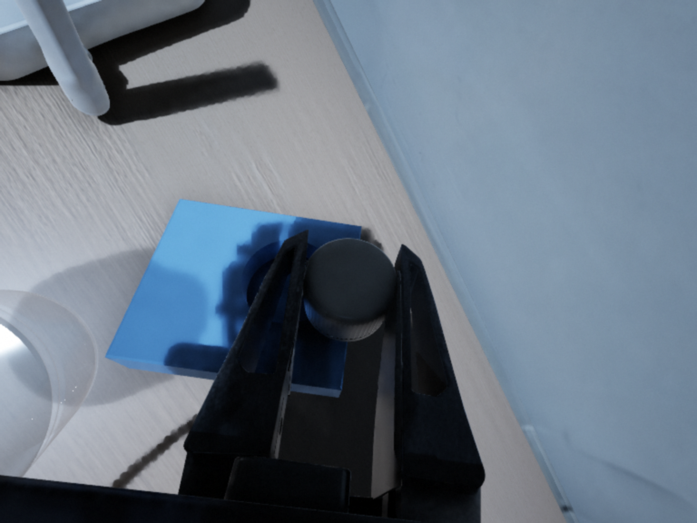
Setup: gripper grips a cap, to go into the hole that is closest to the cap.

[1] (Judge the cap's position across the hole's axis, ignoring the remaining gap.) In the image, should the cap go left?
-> Yes
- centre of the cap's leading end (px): (346, 300)
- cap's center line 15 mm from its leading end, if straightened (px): (350, 281)
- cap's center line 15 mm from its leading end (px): (349, 282)
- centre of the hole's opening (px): (288, 278)
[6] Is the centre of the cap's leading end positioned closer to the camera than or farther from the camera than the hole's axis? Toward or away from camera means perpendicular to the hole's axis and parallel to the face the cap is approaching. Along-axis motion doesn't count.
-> closer
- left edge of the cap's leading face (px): (304, 299)
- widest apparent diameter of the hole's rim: 94 px
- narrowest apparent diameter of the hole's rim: 83 px
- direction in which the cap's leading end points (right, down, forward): [-0.08, 0.48, 0.88]
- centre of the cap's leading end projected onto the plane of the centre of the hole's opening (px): (345, 302)
